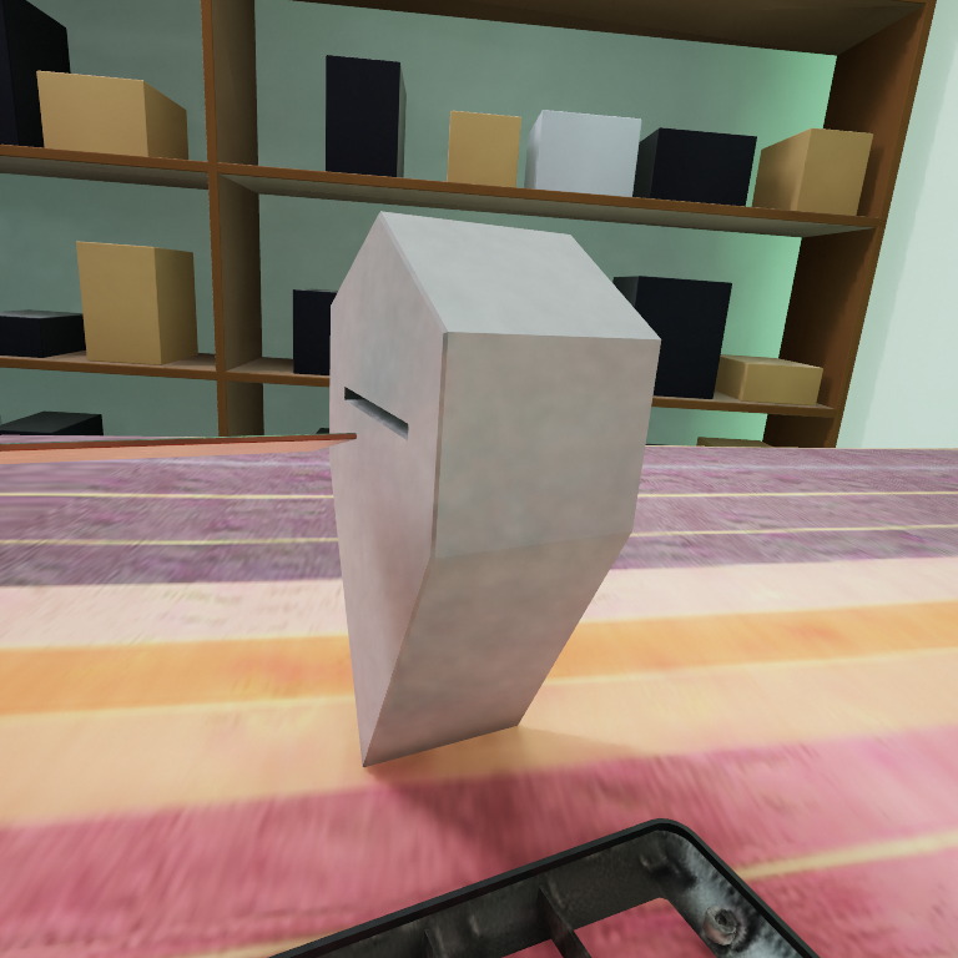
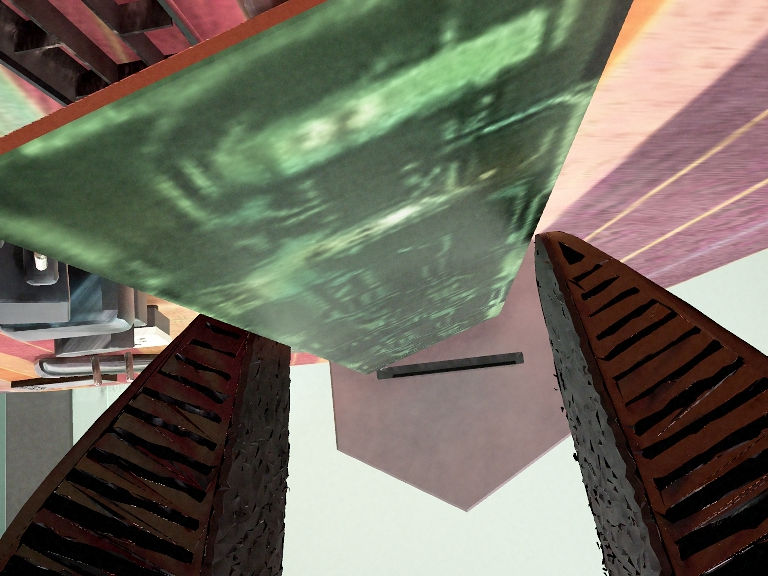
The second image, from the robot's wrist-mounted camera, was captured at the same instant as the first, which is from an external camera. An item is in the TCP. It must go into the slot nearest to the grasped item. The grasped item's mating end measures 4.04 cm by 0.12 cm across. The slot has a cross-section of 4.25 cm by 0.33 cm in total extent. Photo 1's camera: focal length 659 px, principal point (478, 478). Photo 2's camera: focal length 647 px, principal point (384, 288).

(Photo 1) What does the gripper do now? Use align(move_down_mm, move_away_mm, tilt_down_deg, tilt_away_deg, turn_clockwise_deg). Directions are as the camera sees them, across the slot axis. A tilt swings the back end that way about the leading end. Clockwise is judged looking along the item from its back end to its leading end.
align(-6.7, 2.0, 0, -2, 18)

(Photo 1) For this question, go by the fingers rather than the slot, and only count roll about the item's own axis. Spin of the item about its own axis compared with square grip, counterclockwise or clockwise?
Counterclockwise

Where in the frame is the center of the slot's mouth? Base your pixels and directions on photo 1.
(372, 410)

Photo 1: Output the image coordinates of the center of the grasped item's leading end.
(331, 443)

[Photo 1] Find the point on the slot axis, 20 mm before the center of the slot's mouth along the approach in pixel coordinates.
(278, 412)

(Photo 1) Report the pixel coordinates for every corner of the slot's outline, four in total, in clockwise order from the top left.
(344, 386), (408, 424), (408, 441), (344, 399)

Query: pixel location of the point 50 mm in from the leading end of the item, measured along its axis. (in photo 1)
(49, 453)

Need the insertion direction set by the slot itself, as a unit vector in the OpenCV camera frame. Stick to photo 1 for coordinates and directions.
[0.89, -0.07, 0.46]

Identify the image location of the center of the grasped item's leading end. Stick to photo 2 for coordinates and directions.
(432, 343)

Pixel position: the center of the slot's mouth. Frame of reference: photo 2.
(449, 365)

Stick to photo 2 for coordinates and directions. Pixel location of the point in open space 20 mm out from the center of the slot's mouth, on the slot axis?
(445, 361)

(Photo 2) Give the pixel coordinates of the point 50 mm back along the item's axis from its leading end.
(421, 318)

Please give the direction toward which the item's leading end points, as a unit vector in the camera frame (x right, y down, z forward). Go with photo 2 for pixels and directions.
[0.12, 0.18, 0.98]

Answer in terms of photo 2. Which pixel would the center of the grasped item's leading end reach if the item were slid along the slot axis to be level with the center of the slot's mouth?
(434, 346)

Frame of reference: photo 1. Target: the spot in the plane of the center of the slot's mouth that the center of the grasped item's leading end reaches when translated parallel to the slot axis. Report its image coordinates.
(376, 441)

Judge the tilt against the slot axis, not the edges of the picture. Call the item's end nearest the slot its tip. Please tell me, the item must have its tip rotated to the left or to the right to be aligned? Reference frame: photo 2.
To the right.

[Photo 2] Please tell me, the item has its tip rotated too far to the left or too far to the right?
Too far to the left.

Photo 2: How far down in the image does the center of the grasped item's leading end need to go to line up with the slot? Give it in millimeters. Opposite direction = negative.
+5.7

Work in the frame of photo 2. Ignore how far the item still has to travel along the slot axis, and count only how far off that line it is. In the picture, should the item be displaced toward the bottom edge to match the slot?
Yes
